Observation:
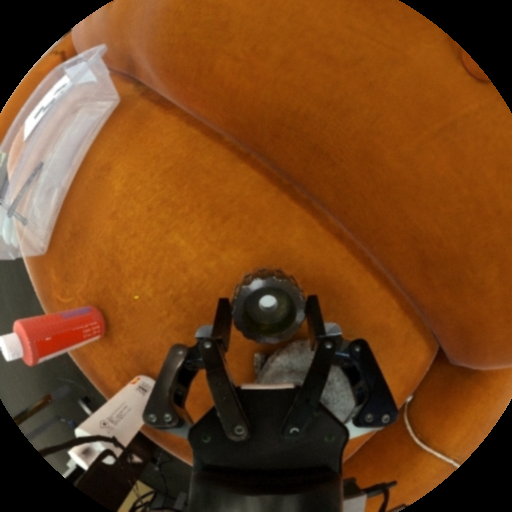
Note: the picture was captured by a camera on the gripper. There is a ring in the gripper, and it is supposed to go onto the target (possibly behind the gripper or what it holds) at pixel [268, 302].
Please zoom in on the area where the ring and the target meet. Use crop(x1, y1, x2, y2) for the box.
crop(220, 260, 320, 360)
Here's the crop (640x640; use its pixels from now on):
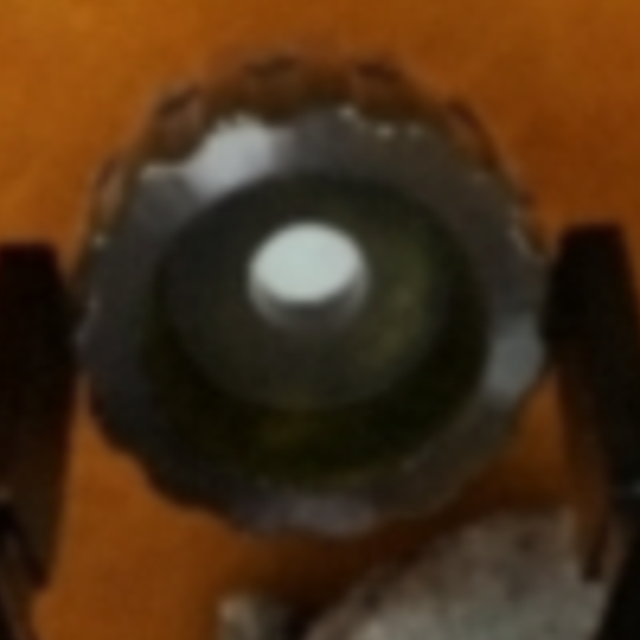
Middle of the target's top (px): x=310, y=273
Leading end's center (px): x=304, y=248
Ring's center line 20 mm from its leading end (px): x=311, y=303
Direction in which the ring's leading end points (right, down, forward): [0.02, -0.14, 0.99]
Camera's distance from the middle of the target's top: 18.9 cm
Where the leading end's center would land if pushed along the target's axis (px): x=304, y=240
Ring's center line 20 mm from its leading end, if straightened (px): x=307, y=276

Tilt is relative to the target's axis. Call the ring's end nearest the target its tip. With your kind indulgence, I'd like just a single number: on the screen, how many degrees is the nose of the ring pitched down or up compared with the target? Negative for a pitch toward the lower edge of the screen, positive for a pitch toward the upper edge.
+10°

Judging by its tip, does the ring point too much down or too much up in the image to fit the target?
up

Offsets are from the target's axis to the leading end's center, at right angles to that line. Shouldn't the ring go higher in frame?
No
